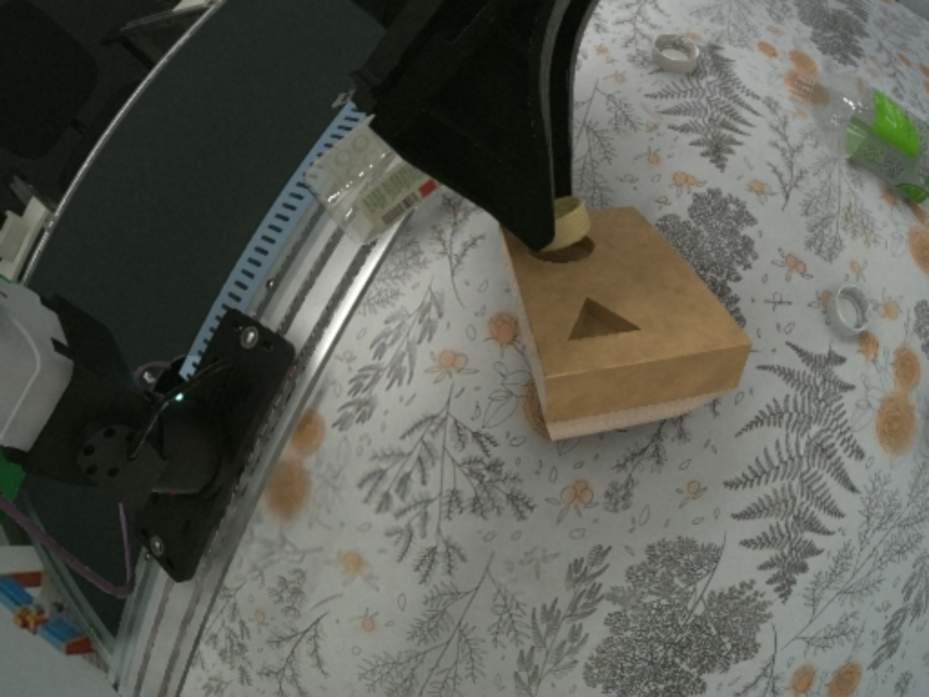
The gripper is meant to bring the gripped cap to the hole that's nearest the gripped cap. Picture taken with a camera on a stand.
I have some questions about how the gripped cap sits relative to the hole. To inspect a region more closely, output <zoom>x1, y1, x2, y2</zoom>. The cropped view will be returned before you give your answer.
<zoom>440, 170, 630, 360</zoom>
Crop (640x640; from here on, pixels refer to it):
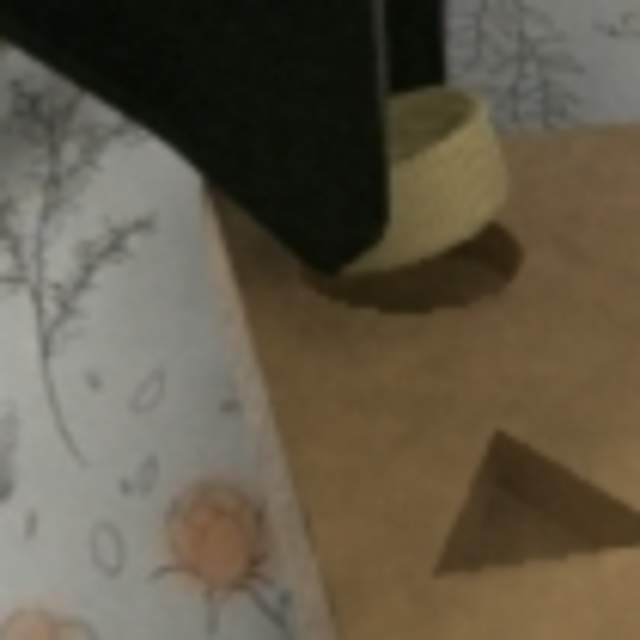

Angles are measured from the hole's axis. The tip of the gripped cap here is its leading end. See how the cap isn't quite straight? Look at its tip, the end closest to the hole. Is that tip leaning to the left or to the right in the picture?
Right

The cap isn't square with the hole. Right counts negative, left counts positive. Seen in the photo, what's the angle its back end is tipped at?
17°

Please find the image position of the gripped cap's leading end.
[408, 223]

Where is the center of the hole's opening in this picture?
[407, 254]

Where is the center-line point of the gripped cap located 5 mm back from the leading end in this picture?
[396, 191]

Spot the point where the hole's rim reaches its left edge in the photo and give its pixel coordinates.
[292, 256]

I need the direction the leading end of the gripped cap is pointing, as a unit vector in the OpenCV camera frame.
[0.41, 0.76, 0.50]

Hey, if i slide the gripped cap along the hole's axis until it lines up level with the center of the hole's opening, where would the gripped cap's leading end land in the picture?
[409, 253]
